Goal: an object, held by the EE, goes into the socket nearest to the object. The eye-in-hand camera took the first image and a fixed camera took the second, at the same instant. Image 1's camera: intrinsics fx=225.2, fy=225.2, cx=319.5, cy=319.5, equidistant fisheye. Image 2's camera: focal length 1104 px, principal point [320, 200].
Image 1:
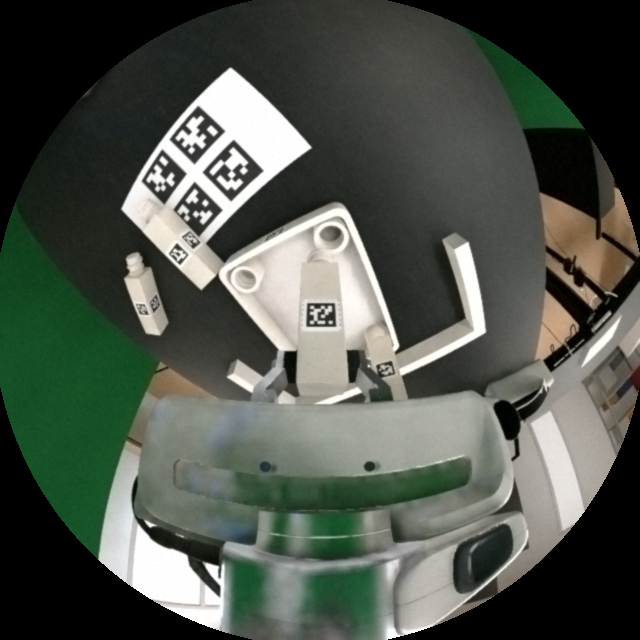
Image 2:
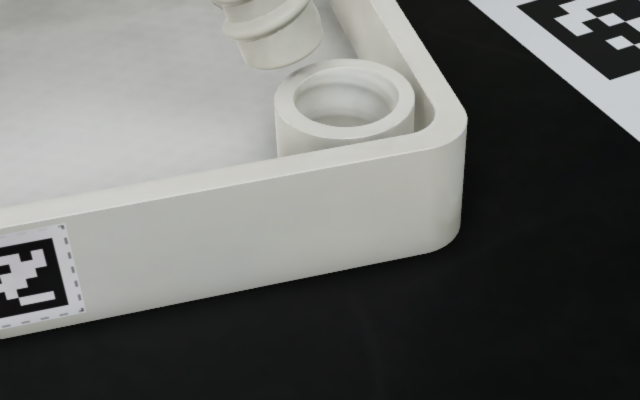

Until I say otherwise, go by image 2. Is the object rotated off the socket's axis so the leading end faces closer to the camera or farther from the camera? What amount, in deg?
4 degrees closer

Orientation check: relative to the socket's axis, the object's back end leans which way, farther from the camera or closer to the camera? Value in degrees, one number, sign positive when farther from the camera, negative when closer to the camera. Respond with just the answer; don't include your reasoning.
4

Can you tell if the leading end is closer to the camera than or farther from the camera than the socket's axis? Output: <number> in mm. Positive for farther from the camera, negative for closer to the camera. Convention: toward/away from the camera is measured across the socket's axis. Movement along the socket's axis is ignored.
14

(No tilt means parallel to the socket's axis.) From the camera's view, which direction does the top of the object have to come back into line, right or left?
Right

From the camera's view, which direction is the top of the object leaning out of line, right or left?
Left
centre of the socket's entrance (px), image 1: [331, 237]
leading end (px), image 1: [319, 255]
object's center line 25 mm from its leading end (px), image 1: [319, 274]
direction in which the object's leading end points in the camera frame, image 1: [-0.01, -0.83, 0.55]
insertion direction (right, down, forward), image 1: [-0.01, -0.64, 0.76]
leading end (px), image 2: [284, 48]
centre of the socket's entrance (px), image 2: [346, 96]
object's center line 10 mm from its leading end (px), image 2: [271, 12]
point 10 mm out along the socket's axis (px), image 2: [345, 59]
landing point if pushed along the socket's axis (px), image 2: [285, 65]
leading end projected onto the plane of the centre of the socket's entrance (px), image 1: [319, 254]
